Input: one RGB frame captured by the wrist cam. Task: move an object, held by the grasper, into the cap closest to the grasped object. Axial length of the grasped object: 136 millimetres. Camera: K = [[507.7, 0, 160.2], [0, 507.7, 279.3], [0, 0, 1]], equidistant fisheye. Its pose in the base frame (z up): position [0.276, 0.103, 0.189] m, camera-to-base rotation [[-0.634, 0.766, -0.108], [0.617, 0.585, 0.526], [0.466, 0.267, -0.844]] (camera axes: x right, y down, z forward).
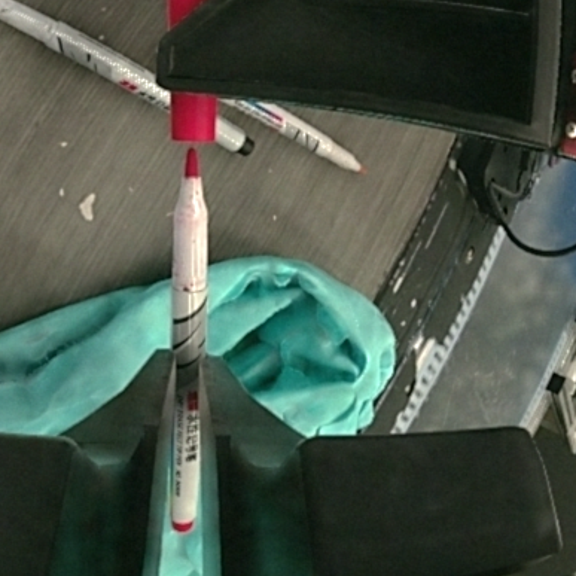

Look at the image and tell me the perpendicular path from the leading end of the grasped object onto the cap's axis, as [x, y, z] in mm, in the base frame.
[-0.1, 0.1, 0.3]

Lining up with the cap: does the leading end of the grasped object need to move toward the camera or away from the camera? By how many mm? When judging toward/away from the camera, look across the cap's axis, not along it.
Can't tell exactly from this view: probably between 4.0 mm toward and 17.0 mm away. A closer look or another angle would help.

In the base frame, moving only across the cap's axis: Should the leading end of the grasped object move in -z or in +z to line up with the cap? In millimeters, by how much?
+z, 0.3 mm

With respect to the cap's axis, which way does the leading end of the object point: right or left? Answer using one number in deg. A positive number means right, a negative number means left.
0

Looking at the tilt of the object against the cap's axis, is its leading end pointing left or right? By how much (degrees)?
0 degrees

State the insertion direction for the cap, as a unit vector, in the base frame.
[-0.68, -0.73, 0.03]

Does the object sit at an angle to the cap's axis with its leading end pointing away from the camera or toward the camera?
toward

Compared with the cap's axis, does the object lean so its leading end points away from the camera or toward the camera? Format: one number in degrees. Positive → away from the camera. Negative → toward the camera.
-5

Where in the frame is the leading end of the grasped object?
[191, 147]

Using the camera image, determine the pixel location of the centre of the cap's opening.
[193, 140]

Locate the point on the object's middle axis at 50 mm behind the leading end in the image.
[188, 330]

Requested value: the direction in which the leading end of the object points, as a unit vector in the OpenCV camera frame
[0.00, -0.91, -0.42]

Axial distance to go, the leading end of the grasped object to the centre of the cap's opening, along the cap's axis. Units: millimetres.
1.7 mm

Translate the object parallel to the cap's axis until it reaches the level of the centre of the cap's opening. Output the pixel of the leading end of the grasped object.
[191, 140]
